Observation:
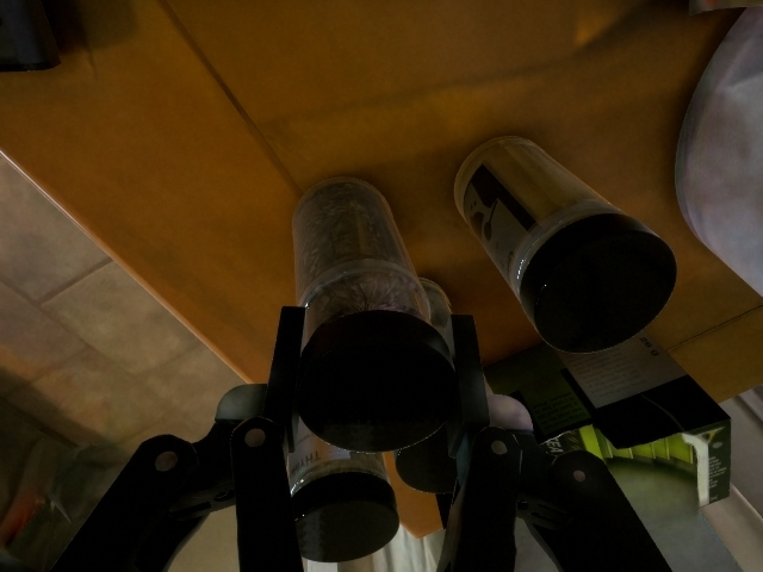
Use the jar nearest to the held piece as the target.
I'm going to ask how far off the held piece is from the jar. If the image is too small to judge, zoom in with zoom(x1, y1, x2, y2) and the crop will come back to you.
zoom(210, 230, 470, 490)
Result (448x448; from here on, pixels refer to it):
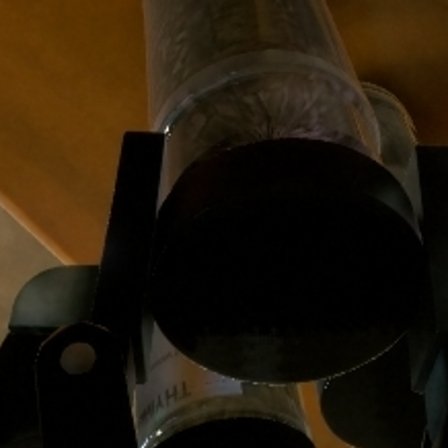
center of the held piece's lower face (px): [285, 243]
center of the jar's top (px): [268, 166]
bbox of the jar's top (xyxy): [151, 68, 382, 252]
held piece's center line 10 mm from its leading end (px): [289, 286]
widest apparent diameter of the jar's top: 233 px
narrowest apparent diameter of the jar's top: 180 px
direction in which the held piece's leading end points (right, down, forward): [-0.08, -0.55, 0.83]
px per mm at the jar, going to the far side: 4.2
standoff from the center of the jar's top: 18.0 mm
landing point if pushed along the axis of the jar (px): [270, 176]

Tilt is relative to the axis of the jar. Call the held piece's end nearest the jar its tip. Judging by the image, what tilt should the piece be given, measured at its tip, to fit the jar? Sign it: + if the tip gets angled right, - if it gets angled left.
-5°

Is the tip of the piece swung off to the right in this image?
Yes.

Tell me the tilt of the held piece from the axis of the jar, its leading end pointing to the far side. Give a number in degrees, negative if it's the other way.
2

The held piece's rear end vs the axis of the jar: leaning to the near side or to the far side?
near side

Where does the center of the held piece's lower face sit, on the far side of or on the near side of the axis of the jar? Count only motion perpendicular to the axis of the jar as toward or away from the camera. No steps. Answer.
far side

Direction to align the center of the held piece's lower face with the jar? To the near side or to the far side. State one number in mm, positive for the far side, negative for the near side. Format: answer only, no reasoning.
-2.4
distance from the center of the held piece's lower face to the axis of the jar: 2.4 mm
